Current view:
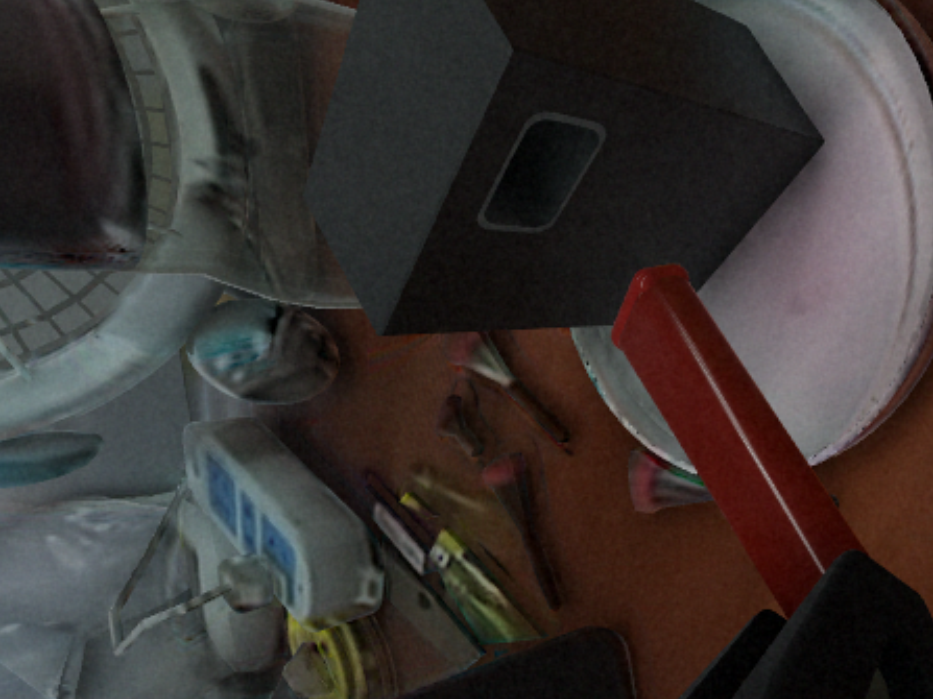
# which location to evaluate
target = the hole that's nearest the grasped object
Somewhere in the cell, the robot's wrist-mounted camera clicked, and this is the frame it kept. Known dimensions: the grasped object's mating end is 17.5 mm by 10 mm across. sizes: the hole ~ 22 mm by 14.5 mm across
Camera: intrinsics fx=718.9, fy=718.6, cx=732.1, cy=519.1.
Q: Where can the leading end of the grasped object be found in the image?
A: (641, 297)
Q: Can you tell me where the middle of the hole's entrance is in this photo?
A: (541, 178)
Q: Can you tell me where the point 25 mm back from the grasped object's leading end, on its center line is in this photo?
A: (717, 416)
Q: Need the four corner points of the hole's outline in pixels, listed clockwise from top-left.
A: (533, 115), (605, 132), (547, 228), (478, 222)
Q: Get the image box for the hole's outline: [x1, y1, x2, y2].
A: [478, 115, 605, 228]
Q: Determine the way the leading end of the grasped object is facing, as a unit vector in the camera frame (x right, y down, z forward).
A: [-0.52, -0.83, 0.20]
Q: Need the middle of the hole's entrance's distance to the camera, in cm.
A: 13.8 cm
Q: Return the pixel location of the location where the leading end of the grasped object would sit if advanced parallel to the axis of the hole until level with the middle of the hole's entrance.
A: (569, 179)
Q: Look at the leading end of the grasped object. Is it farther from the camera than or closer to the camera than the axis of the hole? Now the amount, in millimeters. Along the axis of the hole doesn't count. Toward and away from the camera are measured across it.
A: 4.1 mm farther
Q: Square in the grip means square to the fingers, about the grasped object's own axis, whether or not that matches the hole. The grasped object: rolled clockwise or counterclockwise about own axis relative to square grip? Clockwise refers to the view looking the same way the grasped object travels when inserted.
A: counterclockwise
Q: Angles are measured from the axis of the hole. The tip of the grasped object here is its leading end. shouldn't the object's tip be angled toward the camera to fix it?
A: yes
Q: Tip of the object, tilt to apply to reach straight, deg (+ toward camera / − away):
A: 3°
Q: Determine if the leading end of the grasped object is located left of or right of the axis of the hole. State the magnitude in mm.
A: 4.1 mm right
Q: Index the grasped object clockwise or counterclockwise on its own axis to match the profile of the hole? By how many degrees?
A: 14° clockwise
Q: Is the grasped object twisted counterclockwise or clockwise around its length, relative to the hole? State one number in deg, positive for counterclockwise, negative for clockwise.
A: 14
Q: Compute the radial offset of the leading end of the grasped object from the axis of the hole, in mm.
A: 5.8
